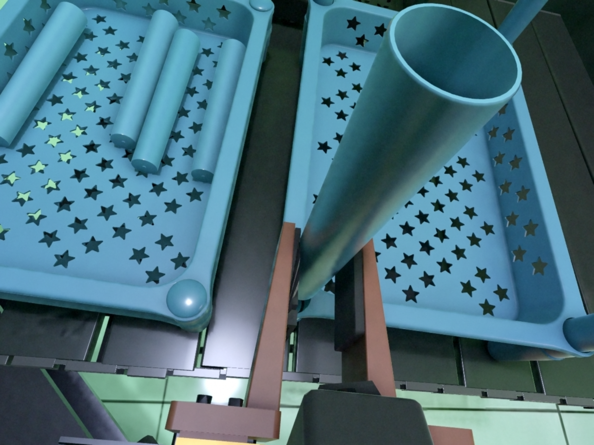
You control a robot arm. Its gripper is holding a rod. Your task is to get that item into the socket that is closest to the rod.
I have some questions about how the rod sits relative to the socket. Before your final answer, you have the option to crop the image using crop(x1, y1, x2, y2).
crop(240, 240, 350, 350)
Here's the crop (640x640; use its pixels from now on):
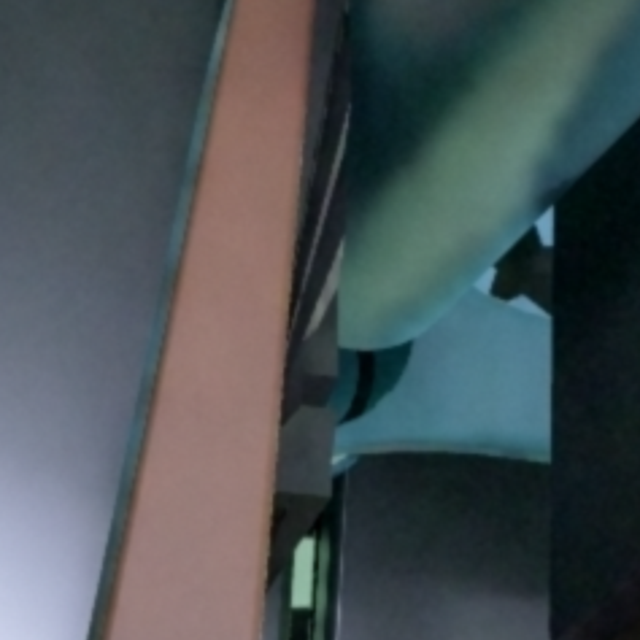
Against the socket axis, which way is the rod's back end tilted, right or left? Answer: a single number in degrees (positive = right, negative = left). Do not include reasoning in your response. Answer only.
0
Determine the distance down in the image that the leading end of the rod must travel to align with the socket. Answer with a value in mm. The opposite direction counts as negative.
2.5
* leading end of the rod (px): [358, 248]
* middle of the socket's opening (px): [305, 316]
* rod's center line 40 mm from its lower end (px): [467, 84]
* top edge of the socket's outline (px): [306, 210]
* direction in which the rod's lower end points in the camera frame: [-0.17, 0.42, 0.89]
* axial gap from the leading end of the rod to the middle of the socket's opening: 13.1 mm
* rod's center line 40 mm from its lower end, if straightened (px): [470, 75]
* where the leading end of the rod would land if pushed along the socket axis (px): [330, 290]
